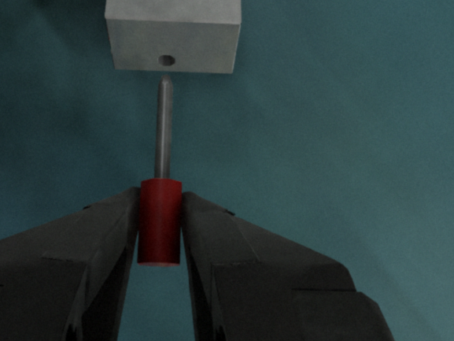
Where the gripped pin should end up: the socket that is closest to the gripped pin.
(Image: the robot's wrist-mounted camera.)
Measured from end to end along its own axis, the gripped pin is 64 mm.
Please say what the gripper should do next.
Swing the gripped pin's tail end 8° nearer to the camera, pivoting on its leading end. Shift the gripped pin 0.0069 m further from the camera. Then push it straight in.

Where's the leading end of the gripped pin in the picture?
(165, 75)

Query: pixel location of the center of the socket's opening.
(166, 60)

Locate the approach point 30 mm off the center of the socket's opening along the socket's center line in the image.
(162, 133)

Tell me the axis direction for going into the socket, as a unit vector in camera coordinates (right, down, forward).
[0.01, -0.92, 0.40]

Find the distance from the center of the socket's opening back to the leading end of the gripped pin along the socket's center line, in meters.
0.0114

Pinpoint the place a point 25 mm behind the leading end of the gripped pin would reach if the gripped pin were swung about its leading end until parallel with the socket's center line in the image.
(162, 140)

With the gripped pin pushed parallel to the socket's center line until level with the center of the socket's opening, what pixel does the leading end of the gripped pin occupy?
(167, 48)

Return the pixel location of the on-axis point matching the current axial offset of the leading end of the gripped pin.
(165, 87)
